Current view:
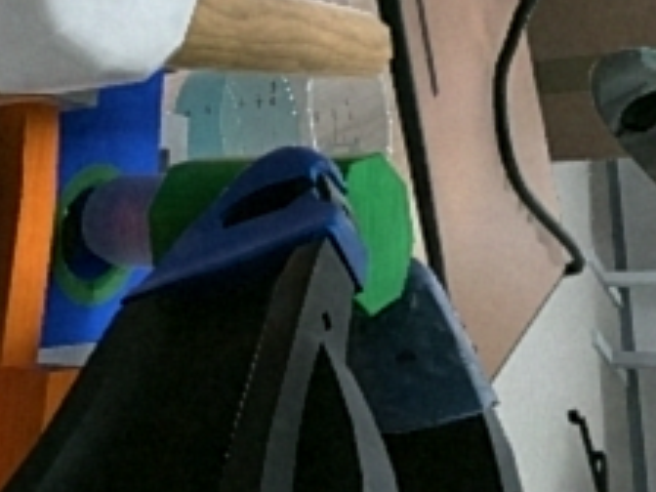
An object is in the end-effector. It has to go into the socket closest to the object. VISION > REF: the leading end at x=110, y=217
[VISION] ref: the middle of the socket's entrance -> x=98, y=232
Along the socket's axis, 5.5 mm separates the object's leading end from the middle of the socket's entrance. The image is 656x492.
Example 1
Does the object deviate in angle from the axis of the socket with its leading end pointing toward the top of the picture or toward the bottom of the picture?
Up
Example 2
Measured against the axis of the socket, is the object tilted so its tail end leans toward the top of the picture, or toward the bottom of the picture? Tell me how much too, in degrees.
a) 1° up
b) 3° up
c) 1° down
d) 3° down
d
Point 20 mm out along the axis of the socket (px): x=175, y=230
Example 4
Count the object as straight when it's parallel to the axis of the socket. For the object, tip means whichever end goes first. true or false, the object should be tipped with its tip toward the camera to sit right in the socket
true
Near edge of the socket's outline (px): x=62, y=234
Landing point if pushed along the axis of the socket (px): x=90, y=218
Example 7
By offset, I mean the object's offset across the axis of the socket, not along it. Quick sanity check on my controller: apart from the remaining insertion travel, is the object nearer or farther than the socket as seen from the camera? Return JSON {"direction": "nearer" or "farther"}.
{"direction": "nearer"}
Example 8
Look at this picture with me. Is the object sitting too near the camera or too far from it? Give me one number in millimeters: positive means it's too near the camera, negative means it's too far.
+3 mm
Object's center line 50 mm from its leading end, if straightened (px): x=329, y=208
